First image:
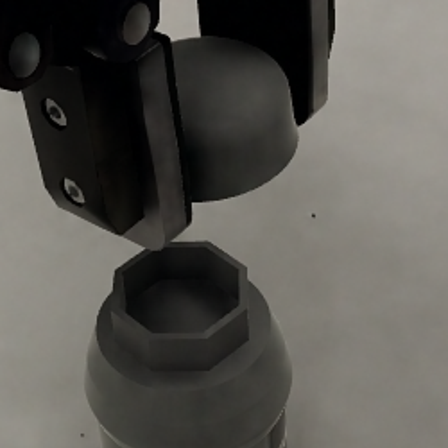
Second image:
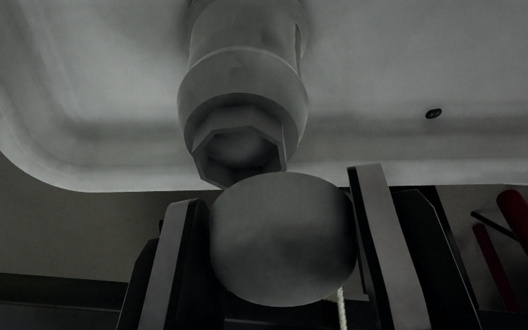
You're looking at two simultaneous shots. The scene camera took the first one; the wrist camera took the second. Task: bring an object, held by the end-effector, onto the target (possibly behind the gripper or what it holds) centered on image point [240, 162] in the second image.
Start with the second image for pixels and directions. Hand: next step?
Tilt the object's tail end 2.2° to the far side, pivoting on its leading end. Move the object 9.9 mm left and 5.2 mm to the far side. Then slide it straight on.

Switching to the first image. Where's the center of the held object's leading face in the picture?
[202, 140]

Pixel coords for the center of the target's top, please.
[179, 288]

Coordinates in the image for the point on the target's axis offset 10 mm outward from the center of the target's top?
[175, 247]

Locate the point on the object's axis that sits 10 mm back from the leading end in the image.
[197, 90]

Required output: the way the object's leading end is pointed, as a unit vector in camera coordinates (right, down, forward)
[0.14, 0.72, 0.68]

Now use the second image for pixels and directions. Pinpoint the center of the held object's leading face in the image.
[282, 225]

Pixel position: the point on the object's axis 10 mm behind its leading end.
[283, 264]

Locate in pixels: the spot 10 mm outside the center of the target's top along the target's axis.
[238, 190]

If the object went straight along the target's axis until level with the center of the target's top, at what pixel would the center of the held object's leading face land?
[279, 147]

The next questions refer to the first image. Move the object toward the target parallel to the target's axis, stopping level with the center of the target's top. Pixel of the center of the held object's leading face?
[208, 247]
